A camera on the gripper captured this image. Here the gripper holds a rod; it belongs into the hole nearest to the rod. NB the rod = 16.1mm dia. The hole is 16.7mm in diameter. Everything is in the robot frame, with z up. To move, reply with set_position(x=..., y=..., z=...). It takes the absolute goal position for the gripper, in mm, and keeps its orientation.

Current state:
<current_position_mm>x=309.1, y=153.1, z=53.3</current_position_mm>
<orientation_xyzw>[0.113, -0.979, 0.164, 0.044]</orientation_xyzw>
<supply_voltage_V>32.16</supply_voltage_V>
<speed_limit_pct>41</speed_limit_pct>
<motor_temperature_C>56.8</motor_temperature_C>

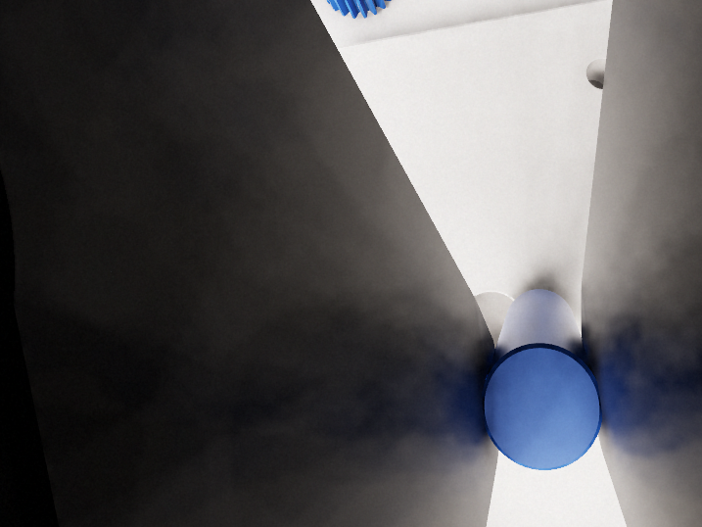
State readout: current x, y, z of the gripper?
x=309.1, y=153.1, z=53.3

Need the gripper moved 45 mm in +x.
set_position(x=354.1, y=153.1, z=53.3)
